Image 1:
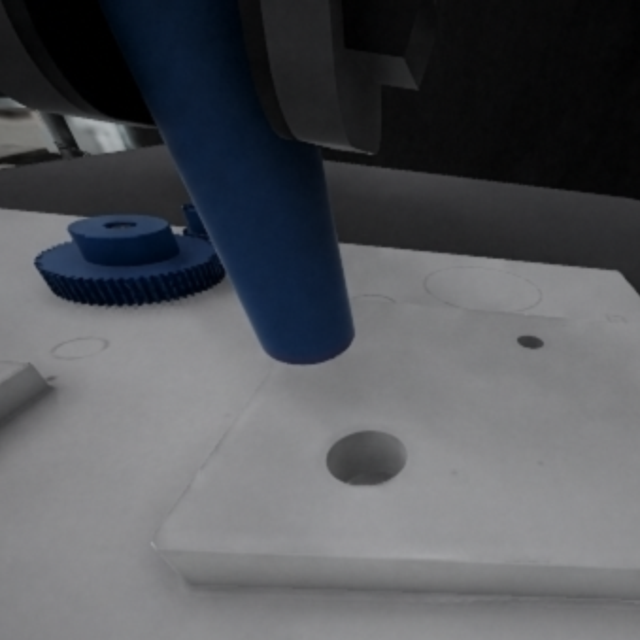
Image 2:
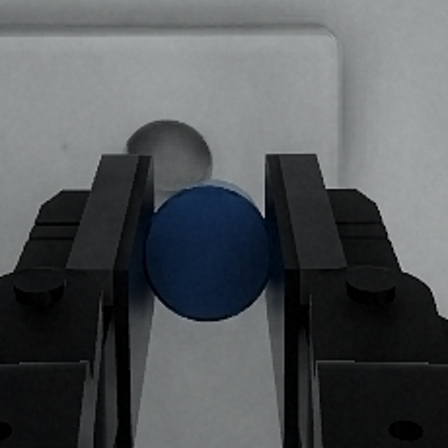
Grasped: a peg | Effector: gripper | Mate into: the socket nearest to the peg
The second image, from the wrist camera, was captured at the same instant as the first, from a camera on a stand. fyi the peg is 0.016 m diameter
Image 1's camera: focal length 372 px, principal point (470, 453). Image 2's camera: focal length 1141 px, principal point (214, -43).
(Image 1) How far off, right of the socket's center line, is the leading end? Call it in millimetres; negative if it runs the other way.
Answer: -7

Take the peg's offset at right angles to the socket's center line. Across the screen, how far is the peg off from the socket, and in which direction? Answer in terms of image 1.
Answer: 7 mm to the left

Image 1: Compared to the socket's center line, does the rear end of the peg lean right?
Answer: No

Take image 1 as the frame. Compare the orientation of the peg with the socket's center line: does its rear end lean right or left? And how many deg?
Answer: Left, 4 deg

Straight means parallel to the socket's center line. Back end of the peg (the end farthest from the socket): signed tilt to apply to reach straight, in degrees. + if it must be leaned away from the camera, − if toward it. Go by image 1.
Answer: 13°

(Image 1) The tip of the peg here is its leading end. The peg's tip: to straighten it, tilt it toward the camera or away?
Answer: Toward, by 13°.

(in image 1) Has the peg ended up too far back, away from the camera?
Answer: Yes
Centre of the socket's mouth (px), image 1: (367, 455)
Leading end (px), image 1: (309, 335)
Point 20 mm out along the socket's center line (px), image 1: (357, 376)
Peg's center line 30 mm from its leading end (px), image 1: (238, 116)
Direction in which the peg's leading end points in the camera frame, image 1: [-0.10, 0.54, 0.84]
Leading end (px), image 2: (213, 229)
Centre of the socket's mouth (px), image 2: (166, 165)
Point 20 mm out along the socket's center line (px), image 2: (160, 193)
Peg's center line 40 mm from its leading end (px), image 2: (209, 247)
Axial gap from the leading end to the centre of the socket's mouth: 25 mm
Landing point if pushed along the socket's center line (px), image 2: (214, 190)
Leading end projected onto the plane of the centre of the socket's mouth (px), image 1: (331, 438)

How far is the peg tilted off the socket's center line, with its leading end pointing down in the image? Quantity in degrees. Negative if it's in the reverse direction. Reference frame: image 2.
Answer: 13

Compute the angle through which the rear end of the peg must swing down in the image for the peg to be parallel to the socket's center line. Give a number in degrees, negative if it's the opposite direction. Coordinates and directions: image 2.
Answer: 13

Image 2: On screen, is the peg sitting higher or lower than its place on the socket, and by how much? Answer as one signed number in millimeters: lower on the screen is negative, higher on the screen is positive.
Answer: -5 mm

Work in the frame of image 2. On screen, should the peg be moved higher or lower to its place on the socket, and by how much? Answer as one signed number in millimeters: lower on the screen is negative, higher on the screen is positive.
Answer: +5 mm
